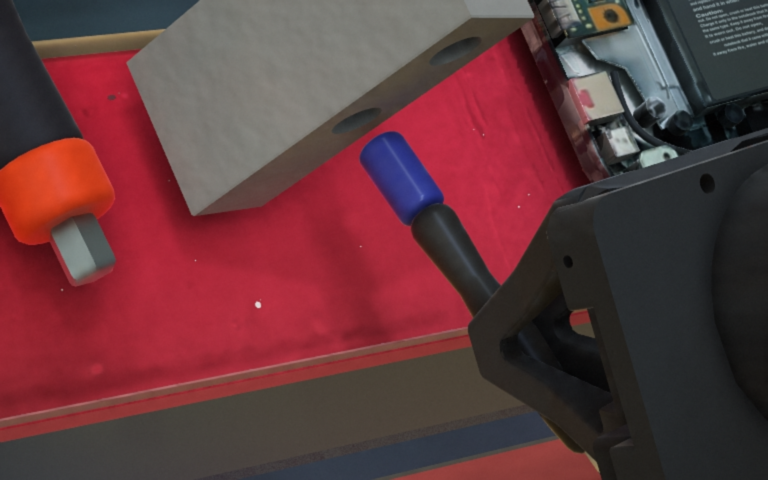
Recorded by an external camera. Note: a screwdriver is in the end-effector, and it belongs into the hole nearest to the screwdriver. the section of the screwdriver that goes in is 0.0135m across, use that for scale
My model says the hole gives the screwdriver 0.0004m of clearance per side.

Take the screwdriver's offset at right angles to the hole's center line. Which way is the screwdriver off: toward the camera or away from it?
Away from the camera, 4.0 mm.

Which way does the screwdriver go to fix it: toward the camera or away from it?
Toward the camera, 4.0 mm.

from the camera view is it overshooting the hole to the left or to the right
to the right

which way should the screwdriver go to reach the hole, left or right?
left

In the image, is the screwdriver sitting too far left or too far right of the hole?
Right

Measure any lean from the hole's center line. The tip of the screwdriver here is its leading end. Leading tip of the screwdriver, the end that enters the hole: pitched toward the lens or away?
Away

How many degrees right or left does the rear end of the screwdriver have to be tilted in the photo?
10° left.

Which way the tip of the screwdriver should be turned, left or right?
It should be turned to the right.

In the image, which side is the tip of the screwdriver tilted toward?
Left
